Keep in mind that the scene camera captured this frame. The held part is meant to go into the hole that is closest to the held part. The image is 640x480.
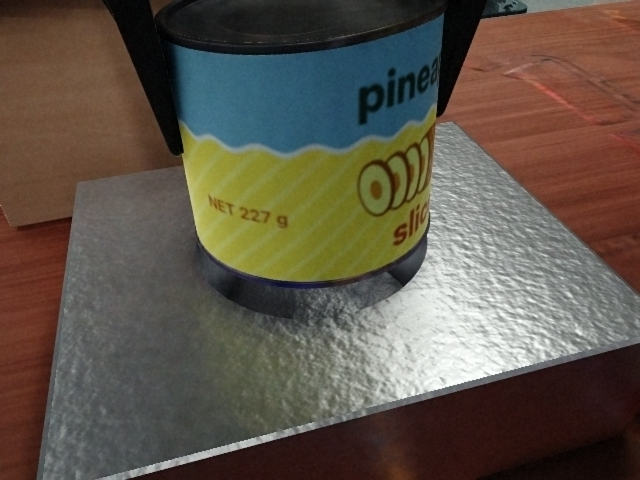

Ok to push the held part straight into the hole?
No. Swing the held part's top 3.6 deg closer to the camera, pivoting on its leading end. Then guide it straight in.
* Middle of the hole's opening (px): [311, 234]
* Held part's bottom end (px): [312, 215]
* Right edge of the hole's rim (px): [426, 229]
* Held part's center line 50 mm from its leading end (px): [302, 27]
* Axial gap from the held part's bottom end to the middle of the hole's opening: 6.9 mm
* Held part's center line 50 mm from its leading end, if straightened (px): [303, 31]
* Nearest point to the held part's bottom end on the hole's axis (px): [310, 215]
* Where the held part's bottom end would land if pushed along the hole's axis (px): [313, 234]
